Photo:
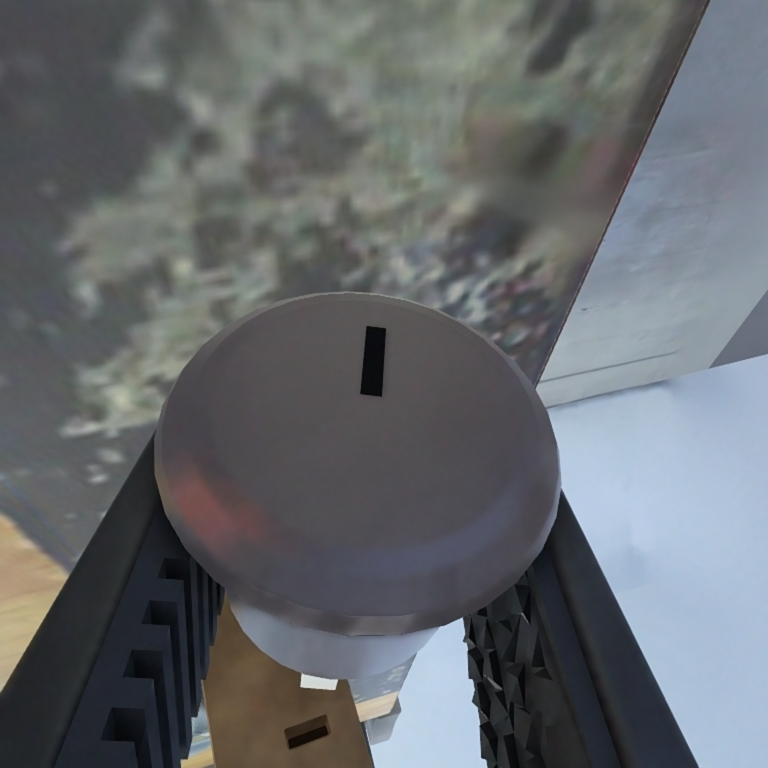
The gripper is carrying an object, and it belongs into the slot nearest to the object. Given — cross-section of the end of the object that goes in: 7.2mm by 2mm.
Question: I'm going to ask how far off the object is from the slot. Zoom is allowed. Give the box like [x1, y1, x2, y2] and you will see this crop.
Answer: [190, 578, 380, 768]
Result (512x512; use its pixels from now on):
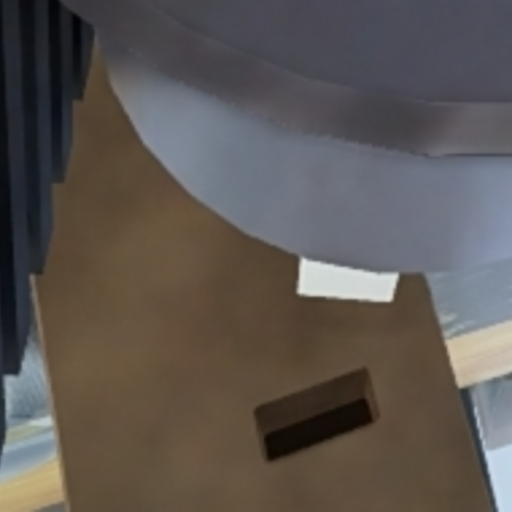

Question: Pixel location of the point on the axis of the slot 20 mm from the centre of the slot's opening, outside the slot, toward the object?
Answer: (310, 374)

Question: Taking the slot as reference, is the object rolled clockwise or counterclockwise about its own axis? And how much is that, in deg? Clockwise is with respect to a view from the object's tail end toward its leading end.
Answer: clockwise, 22.2 deg

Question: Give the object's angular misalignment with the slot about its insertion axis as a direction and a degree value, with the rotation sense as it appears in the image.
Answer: clockwise 22.2 deg

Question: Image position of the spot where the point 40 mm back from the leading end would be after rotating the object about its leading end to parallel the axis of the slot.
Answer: (341, 147)

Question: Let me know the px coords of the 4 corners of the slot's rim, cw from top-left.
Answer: (251, 408), (367, 365), (381, 419), (263, 464)

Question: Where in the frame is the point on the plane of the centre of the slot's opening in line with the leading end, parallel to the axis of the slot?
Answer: (346, 293)

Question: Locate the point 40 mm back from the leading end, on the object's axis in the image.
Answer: (381, 95)

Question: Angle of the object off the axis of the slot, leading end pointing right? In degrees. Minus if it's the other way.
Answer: -3.0

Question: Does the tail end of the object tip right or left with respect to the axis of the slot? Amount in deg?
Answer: right, 3.0 deg

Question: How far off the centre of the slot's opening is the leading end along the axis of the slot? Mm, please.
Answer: Can't tell exactly when looking along the axis: roughly 0 to 15 mm. A side view would help.

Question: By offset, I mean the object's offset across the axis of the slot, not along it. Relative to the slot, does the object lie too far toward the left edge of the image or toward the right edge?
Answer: It lies too far toward the right edge.

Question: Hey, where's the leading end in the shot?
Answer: (346, 284)

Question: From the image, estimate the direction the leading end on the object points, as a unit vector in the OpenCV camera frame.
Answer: [-0.13, 0.65, 0.75]

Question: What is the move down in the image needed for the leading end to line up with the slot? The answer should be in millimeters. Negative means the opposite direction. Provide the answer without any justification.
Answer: 8.2

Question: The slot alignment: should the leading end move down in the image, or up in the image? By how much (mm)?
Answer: down, 8.2 mm

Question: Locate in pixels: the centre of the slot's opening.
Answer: (316, 414)
